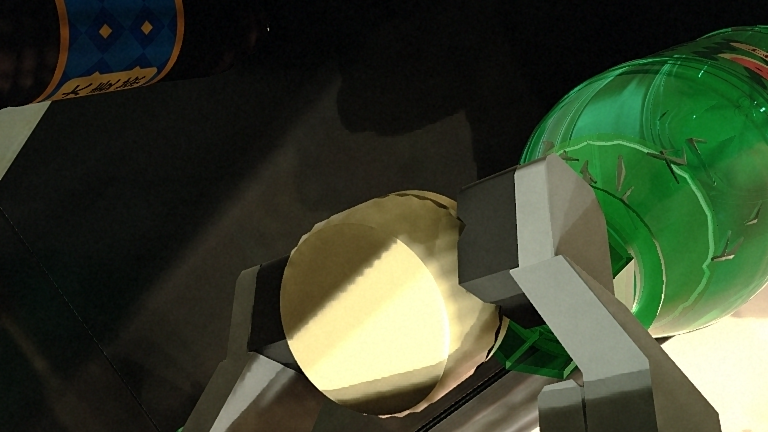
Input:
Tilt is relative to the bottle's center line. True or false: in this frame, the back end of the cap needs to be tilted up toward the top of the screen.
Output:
False
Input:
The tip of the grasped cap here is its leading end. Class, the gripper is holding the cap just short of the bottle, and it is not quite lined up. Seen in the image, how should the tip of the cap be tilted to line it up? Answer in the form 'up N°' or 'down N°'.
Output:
up 2°
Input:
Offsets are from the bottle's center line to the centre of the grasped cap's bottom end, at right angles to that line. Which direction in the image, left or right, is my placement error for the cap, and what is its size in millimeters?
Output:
Left, 15.0 mm
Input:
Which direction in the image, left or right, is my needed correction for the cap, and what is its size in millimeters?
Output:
Right, 15.0 mm
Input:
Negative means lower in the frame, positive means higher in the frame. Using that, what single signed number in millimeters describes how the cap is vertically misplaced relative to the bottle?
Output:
+3.8 mm
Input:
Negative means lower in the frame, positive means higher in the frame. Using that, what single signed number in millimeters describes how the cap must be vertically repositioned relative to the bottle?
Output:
-3.8 mm
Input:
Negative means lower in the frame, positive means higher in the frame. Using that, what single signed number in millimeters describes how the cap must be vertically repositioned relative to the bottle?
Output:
-3.8 mm
